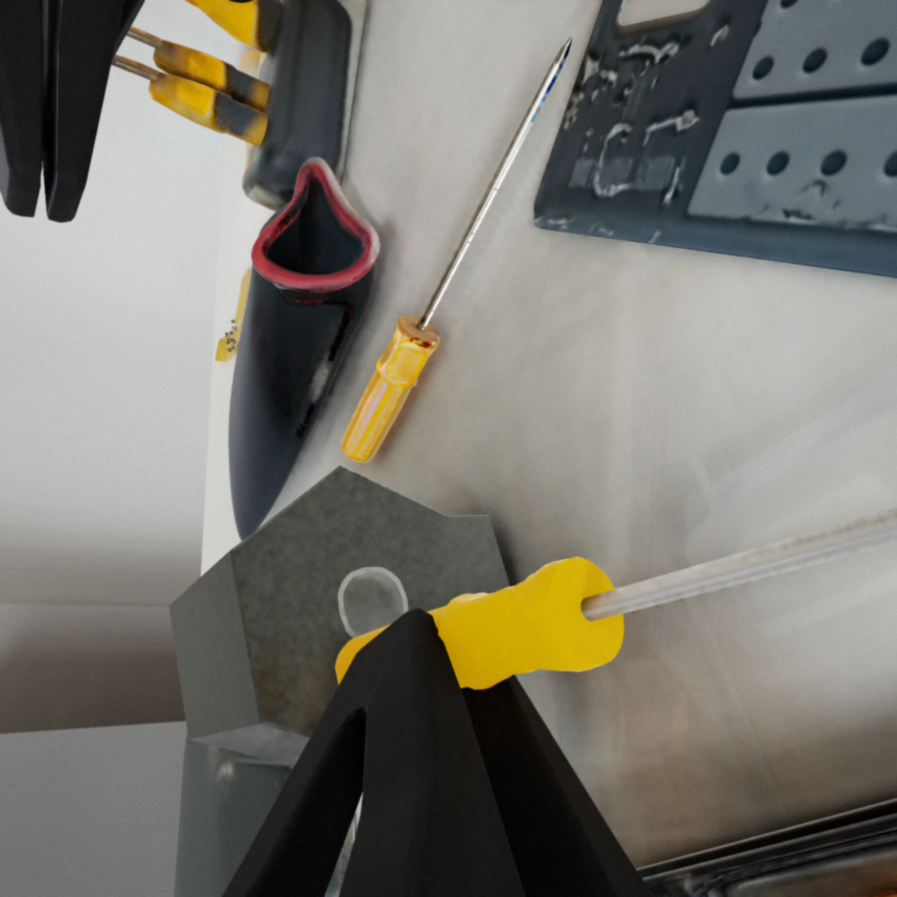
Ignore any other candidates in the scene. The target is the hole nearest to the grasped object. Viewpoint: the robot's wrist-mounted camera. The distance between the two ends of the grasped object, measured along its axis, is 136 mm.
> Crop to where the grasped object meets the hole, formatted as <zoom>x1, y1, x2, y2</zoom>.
<zoom>120, 437, 580, 897</zoom>
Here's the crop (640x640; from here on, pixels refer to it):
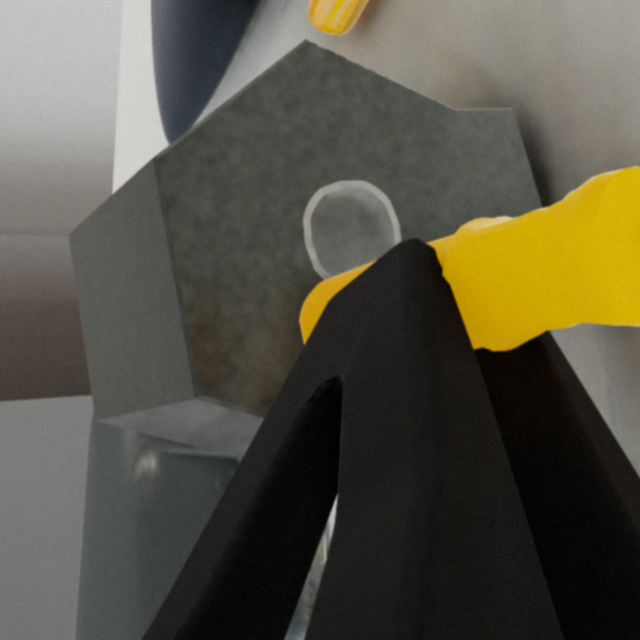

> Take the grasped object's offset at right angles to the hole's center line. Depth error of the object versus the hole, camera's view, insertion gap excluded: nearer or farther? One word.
nearer

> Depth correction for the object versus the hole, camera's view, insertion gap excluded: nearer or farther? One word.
farther

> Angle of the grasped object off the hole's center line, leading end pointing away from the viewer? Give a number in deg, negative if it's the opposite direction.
-3.9

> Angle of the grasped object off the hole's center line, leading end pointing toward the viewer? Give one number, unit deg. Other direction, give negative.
3.9

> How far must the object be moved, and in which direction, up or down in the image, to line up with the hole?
10 mm up

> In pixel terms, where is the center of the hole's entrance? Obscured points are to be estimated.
[353, 233]

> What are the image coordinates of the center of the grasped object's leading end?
[333, 326]

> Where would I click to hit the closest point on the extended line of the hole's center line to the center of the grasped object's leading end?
[400, 212]

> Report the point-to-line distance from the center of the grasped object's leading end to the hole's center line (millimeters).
18
